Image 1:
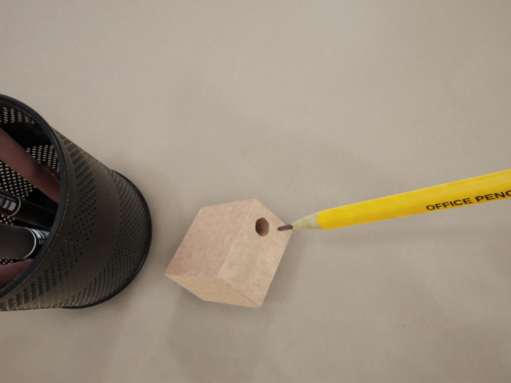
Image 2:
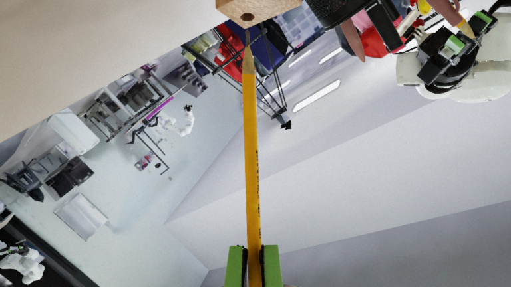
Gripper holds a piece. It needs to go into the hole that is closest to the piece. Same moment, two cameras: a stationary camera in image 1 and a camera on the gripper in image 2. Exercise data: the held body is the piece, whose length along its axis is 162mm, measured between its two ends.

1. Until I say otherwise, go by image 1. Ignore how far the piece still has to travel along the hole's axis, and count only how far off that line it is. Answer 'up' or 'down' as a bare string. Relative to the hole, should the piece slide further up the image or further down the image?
up
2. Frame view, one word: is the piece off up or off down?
down
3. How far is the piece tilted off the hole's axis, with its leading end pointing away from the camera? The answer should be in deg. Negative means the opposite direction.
+1
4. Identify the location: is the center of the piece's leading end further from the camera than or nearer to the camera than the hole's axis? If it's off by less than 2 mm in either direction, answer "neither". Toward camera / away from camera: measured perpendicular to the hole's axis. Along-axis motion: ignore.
neither
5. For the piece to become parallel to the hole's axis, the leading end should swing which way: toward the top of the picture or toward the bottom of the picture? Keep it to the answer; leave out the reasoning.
up
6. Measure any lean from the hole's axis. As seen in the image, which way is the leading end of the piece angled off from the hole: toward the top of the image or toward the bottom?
bottom
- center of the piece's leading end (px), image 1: (277, 229)
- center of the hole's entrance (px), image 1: (262, 227)
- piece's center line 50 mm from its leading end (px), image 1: (380, 209)
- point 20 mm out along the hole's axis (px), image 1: (296, 224)
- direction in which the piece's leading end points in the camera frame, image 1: [-0.62, 0.20, 0.76]
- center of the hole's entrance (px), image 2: (247, 17)
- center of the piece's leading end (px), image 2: (247, 29)
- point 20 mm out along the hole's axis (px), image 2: (248, 50)
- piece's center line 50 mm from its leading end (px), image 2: (250, 119)
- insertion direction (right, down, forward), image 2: [-0.04, -0.99, 0.17]
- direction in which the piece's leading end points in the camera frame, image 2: [-0.03, -1.00, 0.08]
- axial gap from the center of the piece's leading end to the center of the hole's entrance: 8.5 mm
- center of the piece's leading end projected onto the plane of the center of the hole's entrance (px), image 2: (246, 15)
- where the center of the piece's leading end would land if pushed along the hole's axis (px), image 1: (264, 230)
